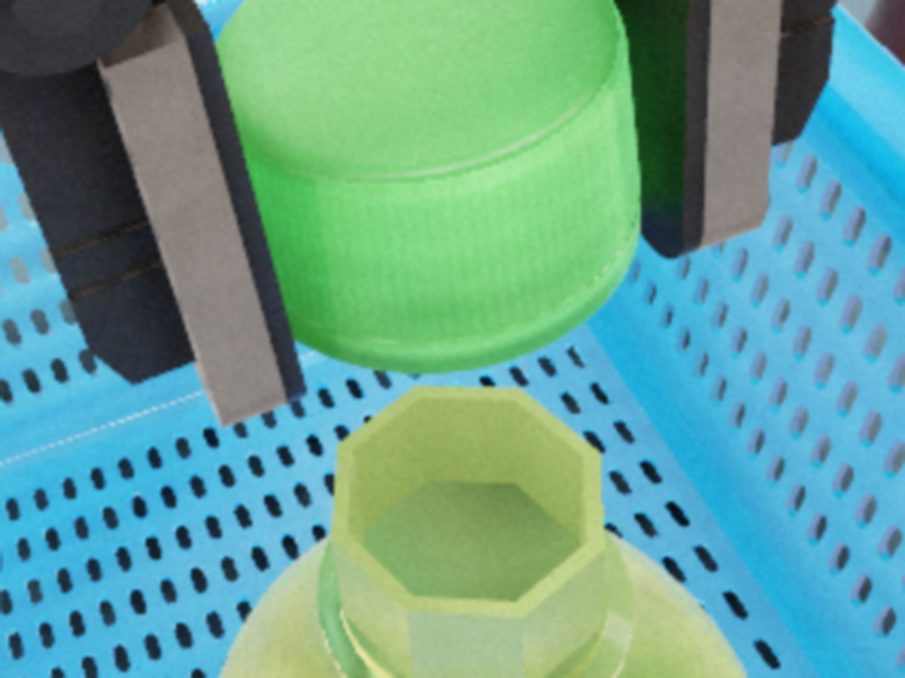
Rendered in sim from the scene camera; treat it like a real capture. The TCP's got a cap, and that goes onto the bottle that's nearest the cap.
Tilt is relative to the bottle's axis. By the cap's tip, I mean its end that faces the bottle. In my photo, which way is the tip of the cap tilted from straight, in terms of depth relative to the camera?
Toward the camera
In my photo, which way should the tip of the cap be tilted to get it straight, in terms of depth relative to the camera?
Away from the camera
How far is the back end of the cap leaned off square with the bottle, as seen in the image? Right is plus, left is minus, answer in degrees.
-2°
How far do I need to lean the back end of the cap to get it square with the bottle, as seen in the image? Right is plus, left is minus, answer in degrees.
2°
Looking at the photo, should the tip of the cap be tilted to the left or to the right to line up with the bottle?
To the left.
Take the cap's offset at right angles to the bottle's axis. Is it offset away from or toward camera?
Away
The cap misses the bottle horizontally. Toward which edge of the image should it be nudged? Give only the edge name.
right
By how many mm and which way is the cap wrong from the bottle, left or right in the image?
1.4 mm left
